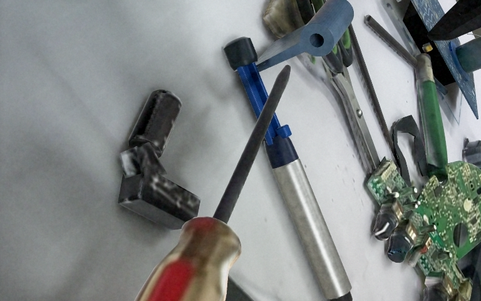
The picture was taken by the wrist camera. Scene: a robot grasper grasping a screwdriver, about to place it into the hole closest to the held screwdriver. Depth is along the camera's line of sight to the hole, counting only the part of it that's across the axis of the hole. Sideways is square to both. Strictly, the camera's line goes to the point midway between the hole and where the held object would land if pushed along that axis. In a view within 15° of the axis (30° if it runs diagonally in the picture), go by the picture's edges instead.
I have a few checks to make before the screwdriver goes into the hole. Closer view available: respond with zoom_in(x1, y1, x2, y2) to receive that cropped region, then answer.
zoom_in(240, 10, 340, 110)
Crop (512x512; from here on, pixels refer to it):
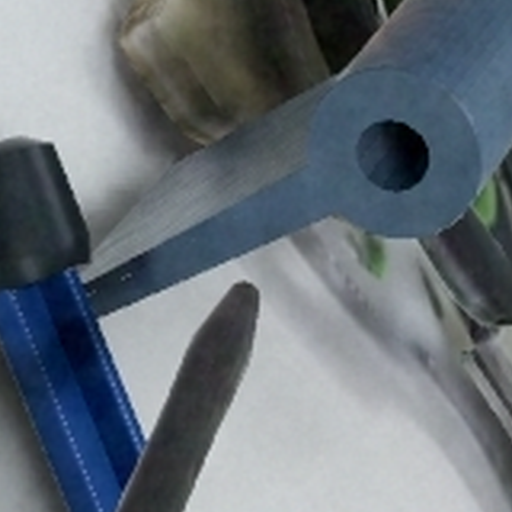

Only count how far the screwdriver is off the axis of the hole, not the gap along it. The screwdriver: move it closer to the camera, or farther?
Closer

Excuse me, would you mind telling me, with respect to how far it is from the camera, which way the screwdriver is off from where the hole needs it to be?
Too far from the camera

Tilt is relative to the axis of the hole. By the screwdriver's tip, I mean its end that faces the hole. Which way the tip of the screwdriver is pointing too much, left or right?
It points too much to the left.

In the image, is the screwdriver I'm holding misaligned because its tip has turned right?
No

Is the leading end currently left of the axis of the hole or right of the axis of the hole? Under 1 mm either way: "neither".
Left
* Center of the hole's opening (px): (392, 156)
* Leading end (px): (245, 294)
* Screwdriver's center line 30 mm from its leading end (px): (174, 441)
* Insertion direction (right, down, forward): [0.42, -0.56, 0.71]
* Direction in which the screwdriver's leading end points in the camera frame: [0.30, -0.59, 0.75]
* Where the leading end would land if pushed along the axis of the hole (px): (312, 210)
